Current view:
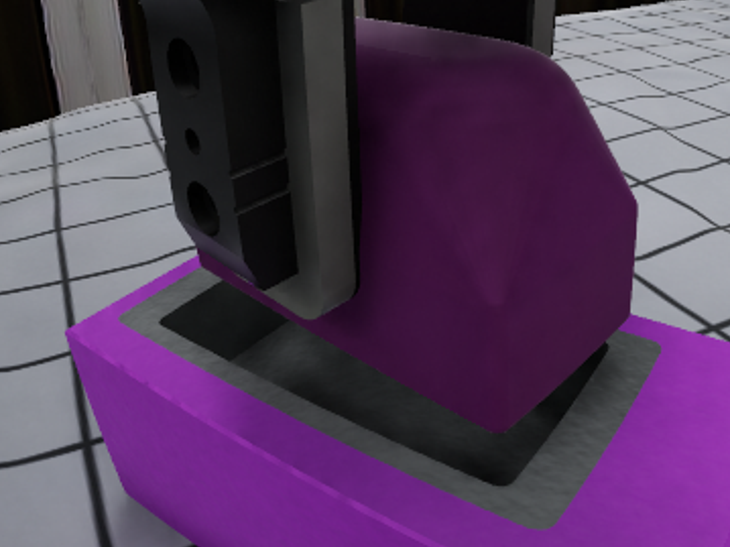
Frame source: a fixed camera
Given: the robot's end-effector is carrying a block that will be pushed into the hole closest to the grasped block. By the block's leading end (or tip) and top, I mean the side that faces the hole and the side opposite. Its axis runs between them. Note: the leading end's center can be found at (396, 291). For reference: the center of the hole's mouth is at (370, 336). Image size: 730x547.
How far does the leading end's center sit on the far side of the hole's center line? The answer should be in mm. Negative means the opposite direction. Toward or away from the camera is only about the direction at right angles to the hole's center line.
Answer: 1.3
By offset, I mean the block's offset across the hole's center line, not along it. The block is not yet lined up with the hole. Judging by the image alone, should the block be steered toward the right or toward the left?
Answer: Toward the left
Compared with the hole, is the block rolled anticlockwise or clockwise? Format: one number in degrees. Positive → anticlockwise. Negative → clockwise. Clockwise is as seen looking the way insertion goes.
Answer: -8.2
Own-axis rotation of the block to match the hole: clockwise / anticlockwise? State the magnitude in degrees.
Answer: Anticlockwise, 8.2°
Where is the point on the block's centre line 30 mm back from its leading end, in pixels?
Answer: (382, 91)
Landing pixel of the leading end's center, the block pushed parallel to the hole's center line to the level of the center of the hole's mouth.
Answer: (399, 328)
